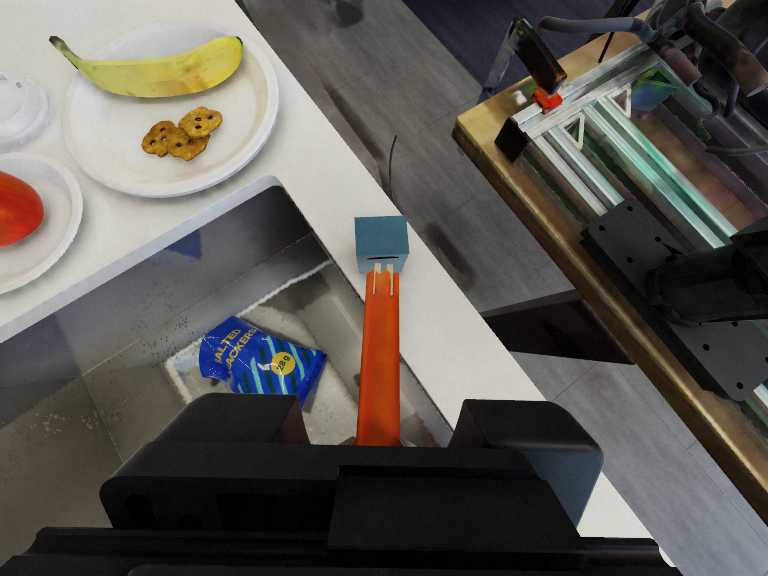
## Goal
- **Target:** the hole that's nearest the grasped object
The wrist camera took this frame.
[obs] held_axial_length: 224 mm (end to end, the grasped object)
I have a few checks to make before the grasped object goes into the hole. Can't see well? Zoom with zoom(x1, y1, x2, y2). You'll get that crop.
zoom(310, 220, 470, 380)
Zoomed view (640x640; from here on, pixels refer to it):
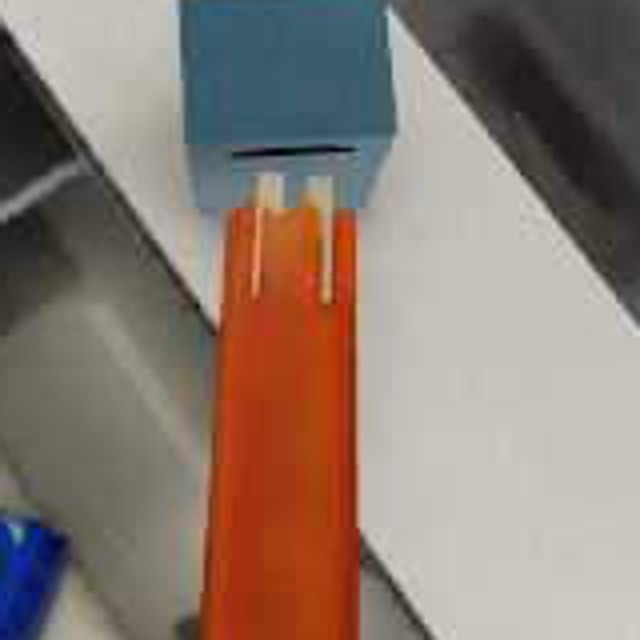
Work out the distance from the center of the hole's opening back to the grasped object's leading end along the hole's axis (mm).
7 mm
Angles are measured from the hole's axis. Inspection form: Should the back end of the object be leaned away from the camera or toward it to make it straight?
The back end should be leaned 16.6° away from the camera.
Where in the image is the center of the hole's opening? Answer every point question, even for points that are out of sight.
(292, 151)
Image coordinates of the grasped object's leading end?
(295, 178)
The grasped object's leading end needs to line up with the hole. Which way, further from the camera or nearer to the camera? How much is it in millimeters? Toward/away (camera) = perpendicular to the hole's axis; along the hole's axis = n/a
Can't tell exactly from this view: somewhere between 1 mm further and 13 mm further. I'd look again from closer, or from another side.
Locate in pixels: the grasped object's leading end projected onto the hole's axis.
(294, 184)
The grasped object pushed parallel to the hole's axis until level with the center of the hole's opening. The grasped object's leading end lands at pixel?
(292, 145)
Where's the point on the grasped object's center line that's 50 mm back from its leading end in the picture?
(287, 413)
